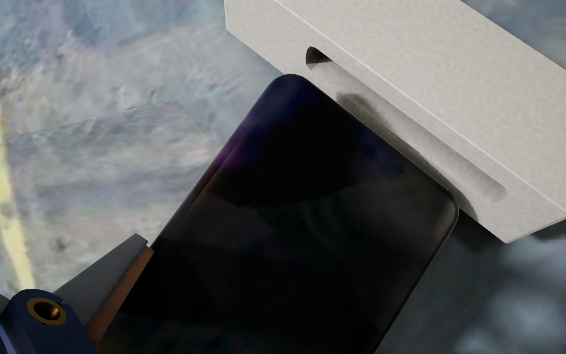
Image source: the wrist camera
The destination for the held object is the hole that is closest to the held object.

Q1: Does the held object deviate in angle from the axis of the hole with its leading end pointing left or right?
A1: left
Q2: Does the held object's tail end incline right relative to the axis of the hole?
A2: yes
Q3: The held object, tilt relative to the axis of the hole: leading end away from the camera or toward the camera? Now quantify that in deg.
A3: toward, 11°
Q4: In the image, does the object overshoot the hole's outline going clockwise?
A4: Yes.
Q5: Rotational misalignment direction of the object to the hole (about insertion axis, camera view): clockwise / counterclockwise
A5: clockwise
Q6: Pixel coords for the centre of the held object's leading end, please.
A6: [377, 136]
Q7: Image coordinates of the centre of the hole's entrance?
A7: [398, 123]
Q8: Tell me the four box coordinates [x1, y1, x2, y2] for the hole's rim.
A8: [304, 42, 512, 206]
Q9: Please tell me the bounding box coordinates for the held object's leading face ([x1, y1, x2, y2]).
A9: [291, 67, 462, 197]
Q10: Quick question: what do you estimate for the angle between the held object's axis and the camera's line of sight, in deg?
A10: 71°
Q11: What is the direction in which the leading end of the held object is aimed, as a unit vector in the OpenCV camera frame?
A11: [0.57, -0.81, 0.14]
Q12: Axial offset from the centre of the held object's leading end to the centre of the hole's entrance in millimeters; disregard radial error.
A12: 8.8 mm
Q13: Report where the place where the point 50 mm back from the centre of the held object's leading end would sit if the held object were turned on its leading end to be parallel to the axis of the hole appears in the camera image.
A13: [279, 248]
